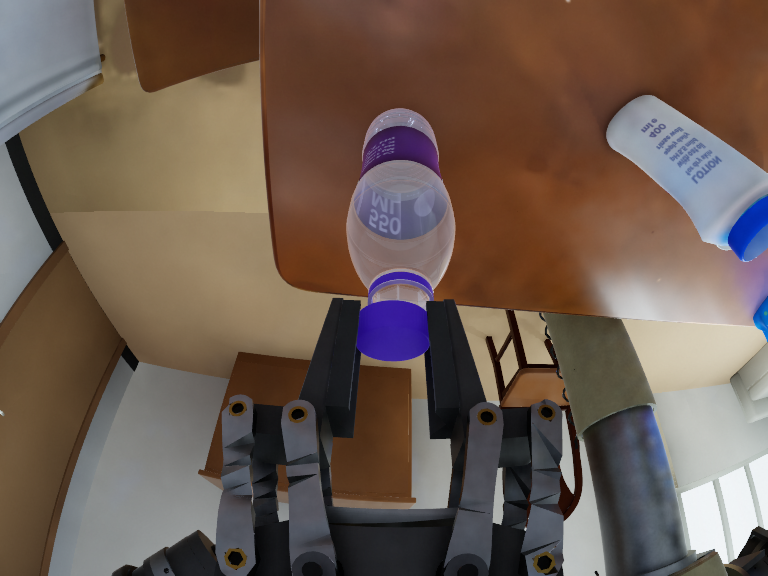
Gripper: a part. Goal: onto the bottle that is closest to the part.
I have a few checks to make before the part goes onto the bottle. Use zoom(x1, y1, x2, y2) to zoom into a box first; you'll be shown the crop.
zoom(350, 250, 470, 370)
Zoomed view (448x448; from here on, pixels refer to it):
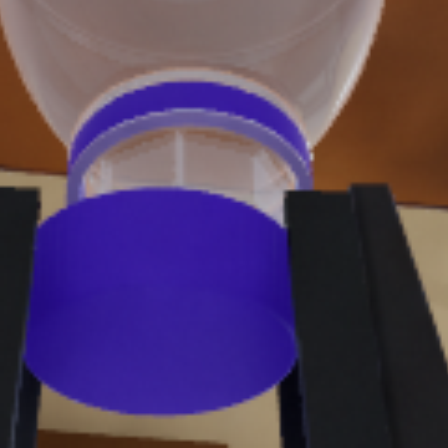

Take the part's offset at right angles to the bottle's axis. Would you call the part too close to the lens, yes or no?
Yes

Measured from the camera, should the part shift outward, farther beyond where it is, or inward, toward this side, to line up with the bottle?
Outward

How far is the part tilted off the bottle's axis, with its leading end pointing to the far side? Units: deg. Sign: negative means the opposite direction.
-6

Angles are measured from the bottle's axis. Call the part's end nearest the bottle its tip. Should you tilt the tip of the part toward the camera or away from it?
away
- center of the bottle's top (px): [189, 258]
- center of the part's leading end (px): [160, 268]
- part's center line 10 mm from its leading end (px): [159, 343]
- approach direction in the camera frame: [0.04, -0.71, 0.70]
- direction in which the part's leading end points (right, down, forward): [0.02, -0.78, 0.62]
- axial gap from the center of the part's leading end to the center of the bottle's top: 5 mm
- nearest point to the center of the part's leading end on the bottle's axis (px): [189, 288]
